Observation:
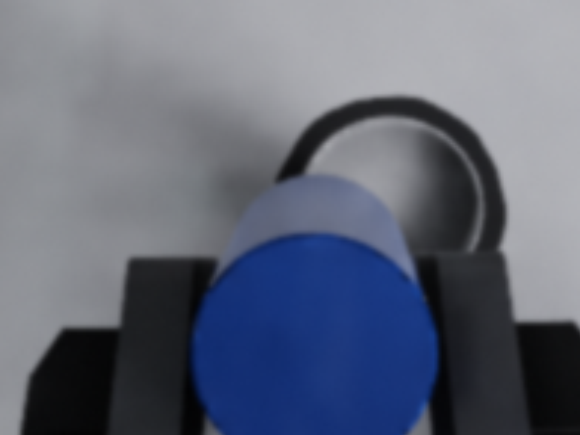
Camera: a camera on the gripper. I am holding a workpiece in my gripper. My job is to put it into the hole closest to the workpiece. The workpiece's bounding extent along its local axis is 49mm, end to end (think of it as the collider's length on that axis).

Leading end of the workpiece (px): [317, 261]
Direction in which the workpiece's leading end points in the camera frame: [0.09, -0.12, 0.99]
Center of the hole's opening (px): [389, 208]
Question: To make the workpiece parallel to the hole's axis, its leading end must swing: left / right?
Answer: Right
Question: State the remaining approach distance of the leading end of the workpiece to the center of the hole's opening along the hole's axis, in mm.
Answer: Unclear from nearly end-on: probably 2 to 21 mm. A look from the side would settle it.
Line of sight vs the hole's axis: 4°
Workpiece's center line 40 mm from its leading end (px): [314, 333]
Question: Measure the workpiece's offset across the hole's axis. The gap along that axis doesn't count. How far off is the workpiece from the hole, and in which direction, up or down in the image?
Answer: 4 mm down
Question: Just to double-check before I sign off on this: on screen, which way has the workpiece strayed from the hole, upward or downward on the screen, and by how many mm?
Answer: Downward, 4 mm
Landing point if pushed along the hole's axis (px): [322, 251]
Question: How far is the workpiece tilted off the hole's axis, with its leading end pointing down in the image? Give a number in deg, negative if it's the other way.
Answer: -1
